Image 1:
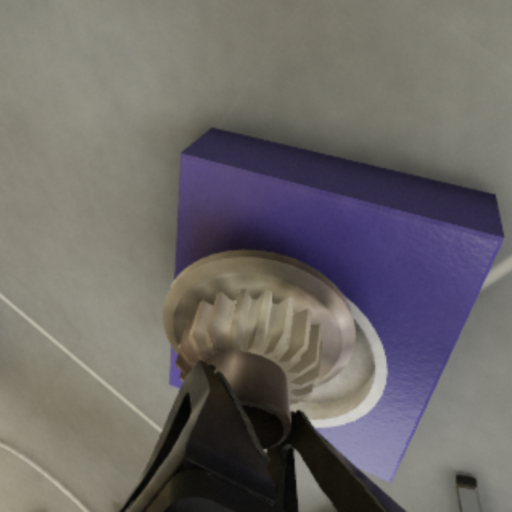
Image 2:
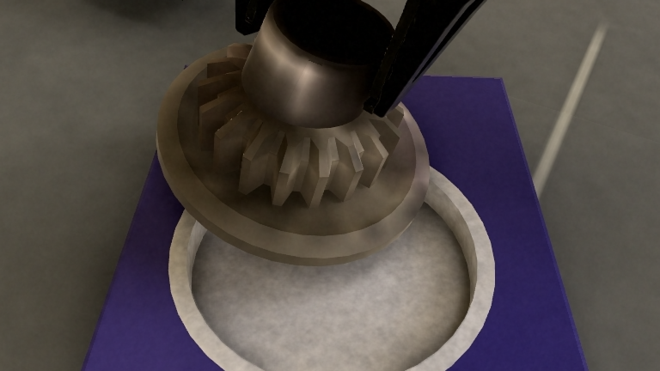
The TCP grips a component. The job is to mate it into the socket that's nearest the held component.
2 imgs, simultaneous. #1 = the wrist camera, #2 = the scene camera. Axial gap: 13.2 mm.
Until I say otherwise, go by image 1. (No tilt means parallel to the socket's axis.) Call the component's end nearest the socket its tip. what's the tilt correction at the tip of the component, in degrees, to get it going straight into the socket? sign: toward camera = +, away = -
-3°
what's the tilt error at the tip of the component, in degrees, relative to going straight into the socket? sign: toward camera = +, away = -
+3°
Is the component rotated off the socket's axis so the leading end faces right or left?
left
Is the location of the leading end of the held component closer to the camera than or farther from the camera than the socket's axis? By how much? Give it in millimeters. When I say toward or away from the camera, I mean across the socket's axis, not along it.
23 mm closer
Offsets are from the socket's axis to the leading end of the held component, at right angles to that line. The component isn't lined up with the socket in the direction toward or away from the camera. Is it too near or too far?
Too near
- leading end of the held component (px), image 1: x=256, y=322
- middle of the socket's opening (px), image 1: x=283, y=352
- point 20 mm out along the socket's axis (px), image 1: x=270, y=385
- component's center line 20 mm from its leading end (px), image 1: x=251, y=362
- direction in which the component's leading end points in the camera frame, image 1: [0.19, -0.54, 0.82]
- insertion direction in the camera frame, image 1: [0.41, -0.42, 0.81]
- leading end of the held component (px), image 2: x=295, y=148
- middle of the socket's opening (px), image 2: x=332, y=245
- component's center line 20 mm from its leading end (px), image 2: x=311, y=99
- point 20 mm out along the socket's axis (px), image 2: x=335, y=195
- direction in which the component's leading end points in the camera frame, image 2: [-0.26, 0.62, 0.74]
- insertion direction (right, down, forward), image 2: [-0.03, 0.71, 0.70]
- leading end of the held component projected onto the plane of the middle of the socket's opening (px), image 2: x=295, y=181
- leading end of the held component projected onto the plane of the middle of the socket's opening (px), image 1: x=266, y=302
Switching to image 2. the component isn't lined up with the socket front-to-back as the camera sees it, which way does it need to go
forward, toward the camera
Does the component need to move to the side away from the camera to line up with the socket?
No
